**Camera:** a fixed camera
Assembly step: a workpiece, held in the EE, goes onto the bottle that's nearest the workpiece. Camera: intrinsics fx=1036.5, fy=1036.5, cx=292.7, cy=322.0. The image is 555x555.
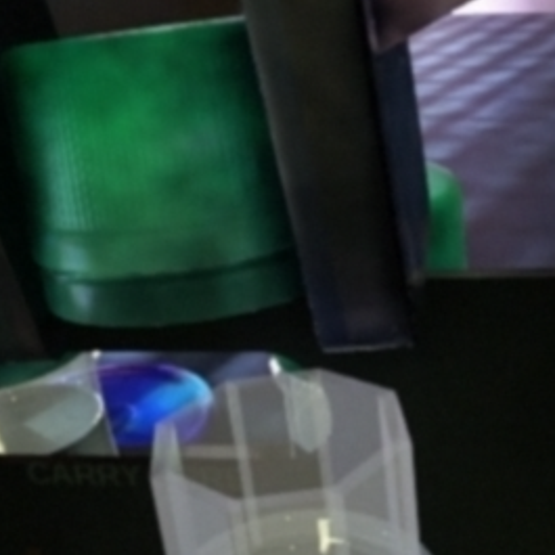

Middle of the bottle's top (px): (276, 431)
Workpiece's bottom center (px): (198, 279)
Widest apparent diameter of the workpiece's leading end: 302 px
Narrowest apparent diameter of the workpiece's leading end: 74 px
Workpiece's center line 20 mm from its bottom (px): (161, 37)
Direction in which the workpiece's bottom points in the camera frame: [0.12, 0.95, 0.30]
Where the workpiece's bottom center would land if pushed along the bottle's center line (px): (213, 370)
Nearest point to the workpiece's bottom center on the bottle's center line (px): (262, 331)
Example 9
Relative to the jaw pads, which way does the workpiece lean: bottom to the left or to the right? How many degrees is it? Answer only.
Left, 1°
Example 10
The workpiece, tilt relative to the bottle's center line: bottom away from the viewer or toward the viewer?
Toward
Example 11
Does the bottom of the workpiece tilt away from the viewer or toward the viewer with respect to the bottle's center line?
Toward
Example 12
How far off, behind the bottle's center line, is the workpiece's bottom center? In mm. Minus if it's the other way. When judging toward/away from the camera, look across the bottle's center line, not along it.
12.2
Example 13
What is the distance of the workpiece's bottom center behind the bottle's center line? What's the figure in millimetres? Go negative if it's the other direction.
12.2
